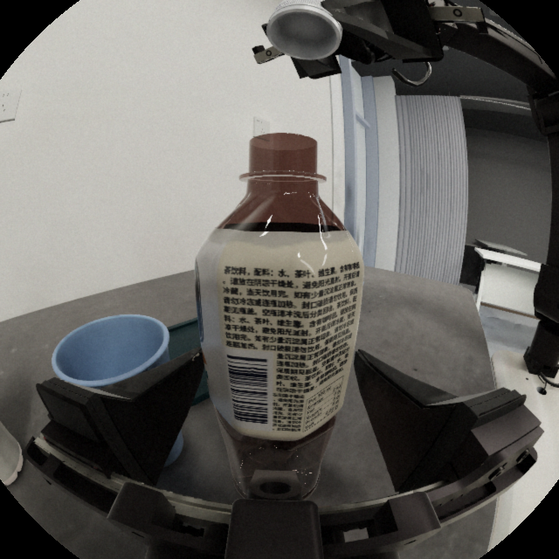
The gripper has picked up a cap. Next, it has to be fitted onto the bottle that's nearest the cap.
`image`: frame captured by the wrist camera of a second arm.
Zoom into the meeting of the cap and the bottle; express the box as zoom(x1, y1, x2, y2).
zoom(240, 0, 450, 210)
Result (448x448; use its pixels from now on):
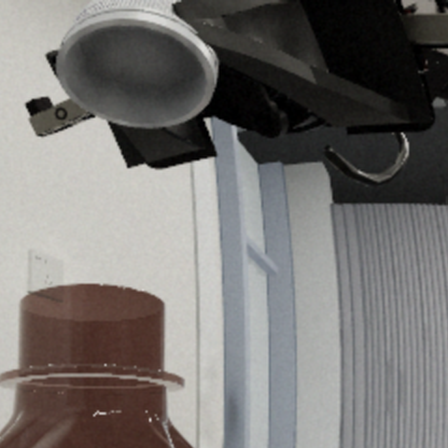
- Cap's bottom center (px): (134, 77)
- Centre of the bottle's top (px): (92, 304)
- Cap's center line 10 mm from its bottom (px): (141, 53)
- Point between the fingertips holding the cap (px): (126, 52)
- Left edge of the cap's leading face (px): (55, 71)
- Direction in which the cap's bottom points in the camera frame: [-0.20, 0.97, 0.11]
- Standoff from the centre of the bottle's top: 50.2 mm
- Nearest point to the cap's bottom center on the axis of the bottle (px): (96, 84)
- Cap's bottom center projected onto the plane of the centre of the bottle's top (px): (135, 301)
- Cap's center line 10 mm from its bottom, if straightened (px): (133, 46)
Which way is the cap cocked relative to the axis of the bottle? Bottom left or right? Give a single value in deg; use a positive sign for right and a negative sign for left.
-10
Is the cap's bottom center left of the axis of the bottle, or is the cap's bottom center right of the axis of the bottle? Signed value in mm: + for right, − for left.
7.0
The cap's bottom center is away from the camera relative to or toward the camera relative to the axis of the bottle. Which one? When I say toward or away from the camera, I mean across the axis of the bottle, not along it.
Toward
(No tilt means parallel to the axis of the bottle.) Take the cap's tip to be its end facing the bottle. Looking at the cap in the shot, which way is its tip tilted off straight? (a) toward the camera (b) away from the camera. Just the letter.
a
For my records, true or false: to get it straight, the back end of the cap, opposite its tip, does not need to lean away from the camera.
True
